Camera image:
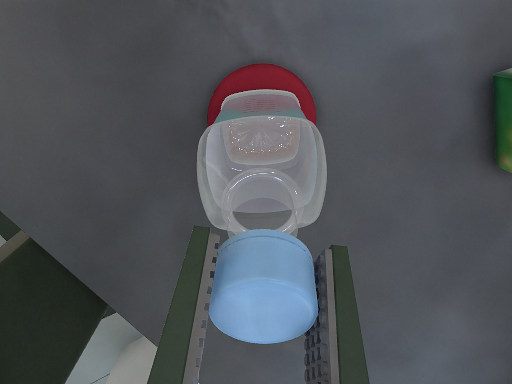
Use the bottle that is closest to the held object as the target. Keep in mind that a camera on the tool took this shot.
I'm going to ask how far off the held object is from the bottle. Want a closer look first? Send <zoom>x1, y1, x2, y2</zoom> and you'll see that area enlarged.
<zoom>170, 100, 410, 340</zoom>
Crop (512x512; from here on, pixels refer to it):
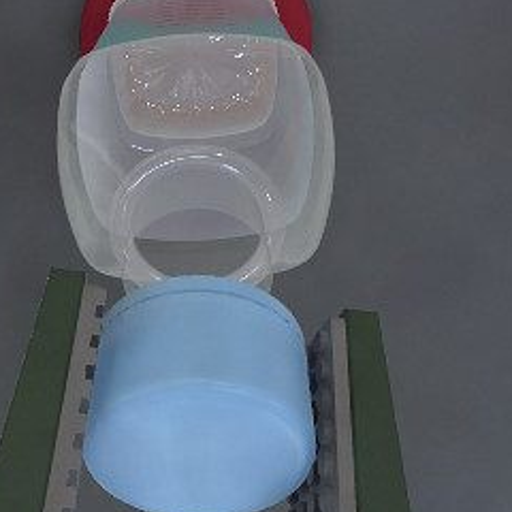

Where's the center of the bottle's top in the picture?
[196, 230]

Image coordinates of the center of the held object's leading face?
[199, 350]

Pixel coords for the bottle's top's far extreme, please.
[197, 306]

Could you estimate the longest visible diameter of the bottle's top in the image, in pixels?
179 px

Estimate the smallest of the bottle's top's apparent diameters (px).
159 px

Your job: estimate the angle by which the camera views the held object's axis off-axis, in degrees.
48.8°

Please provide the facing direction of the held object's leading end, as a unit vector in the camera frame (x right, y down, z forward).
[0.03, -0.60, 0.80]

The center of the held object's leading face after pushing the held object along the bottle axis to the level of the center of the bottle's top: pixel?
[198, 253]

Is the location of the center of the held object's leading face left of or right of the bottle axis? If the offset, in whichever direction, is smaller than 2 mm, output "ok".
ok

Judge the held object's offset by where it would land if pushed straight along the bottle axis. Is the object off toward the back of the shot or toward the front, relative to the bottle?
Toward the back

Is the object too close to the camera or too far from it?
Too far

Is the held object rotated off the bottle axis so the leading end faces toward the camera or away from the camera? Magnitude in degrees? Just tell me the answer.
toward, 12.3°

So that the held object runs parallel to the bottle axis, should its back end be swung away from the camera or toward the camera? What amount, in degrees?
toward, 12.3°

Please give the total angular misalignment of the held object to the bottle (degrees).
12.4°
